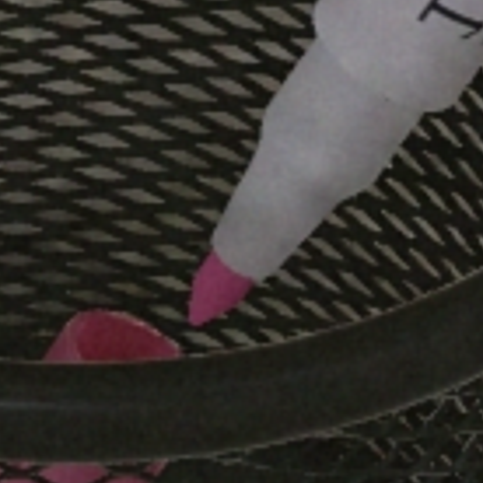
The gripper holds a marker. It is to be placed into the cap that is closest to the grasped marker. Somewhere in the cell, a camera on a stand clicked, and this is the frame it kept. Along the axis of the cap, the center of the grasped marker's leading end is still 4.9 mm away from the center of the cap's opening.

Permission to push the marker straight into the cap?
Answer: Yes. It's lined up and straight, so guide it straight in.
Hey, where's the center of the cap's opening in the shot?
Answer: (136, 365)
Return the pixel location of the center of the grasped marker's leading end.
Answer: (193, 321)
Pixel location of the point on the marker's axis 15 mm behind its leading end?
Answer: (310, 158)
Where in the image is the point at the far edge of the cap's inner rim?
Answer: (157, 336)
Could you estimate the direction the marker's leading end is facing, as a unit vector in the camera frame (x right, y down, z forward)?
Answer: [-0.50, 0.72, 0.48]
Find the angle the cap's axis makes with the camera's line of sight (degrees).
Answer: 58.7°
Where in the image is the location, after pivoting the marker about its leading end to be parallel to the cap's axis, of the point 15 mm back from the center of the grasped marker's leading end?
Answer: (309, 158)
